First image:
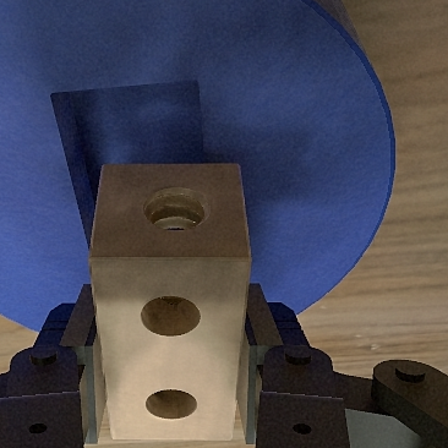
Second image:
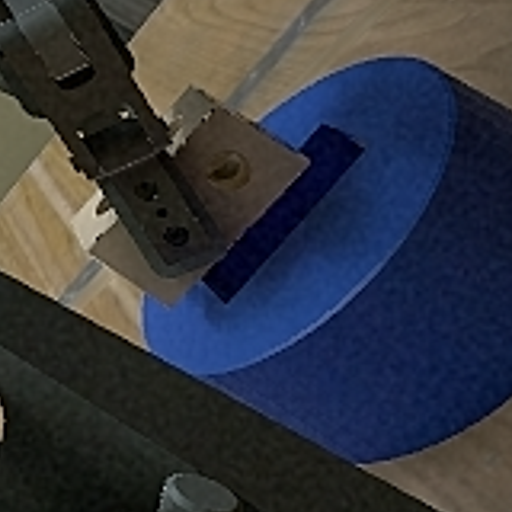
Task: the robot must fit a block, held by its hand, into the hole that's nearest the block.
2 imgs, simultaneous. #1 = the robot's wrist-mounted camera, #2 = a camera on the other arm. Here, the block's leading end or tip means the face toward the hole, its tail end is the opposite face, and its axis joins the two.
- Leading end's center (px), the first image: [171, 264]
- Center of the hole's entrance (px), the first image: [142, 202]
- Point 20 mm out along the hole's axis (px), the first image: [138, 257]
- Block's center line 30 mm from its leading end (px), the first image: [170, 363]
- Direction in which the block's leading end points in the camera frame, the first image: [0.02, -0.68, 0.74]
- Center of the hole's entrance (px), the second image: [275, 211]
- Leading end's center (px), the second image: [225, 221]
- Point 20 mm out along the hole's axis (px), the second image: [216, 175]
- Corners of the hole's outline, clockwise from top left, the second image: [321, 123], [371, 142], [226, 305], [192, 271]
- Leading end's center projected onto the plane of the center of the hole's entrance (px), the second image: [260, 243]
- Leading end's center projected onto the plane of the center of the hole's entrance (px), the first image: [171, 233]

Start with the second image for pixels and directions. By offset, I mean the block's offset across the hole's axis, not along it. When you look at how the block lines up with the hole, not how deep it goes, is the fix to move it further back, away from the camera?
Yes

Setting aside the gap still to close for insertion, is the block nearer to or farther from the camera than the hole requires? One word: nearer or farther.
nearer

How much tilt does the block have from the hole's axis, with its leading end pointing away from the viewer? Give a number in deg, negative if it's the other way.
0

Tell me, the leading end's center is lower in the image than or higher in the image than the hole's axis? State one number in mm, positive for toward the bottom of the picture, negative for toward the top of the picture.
11

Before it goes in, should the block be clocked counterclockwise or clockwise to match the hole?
counterclockwise

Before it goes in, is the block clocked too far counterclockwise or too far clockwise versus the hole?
clockwise

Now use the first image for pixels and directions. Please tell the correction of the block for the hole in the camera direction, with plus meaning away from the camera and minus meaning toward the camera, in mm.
-10 mm
